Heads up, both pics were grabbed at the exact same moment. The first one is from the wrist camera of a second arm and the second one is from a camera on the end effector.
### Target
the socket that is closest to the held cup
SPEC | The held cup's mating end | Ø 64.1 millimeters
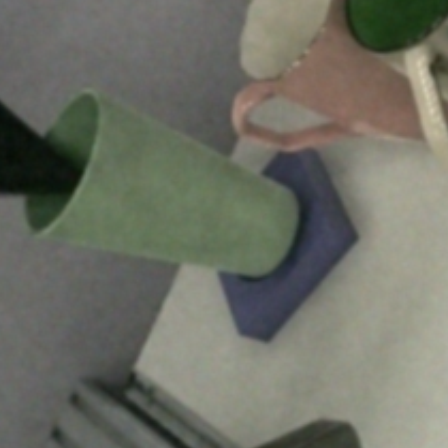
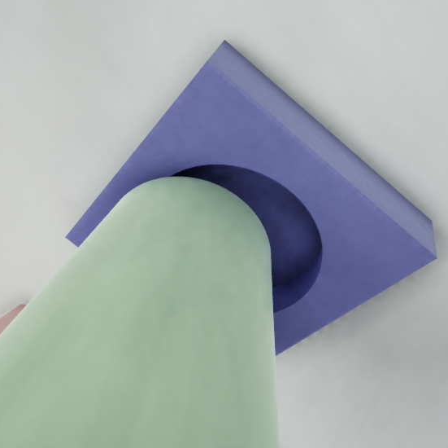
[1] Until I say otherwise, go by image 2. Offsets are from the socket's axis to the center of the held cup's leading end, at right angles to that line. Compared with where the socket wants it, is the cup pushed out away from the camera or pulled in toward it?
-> Pushed out
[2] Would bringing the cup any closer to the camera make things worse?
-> No
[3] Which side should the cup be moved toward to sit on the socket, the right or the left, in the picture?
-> right
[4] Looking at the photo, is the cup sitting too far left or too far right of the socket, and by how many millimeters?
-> Too far left, 13 mm
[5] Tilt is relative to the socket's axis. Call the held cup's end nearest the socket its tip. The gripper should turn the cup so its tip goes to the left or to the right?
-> So the tip goes to the right.
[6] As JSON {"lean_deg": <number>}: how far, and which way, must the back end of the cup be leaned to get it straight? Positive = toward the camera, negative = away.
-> {"lean_deg": -1.8}
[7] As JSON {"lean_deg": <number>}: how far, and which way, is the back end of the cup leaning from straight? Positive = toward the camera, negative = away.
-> {"lean_deg": 1.8}
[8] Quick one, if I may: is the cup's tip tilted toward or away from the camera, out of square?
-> Away
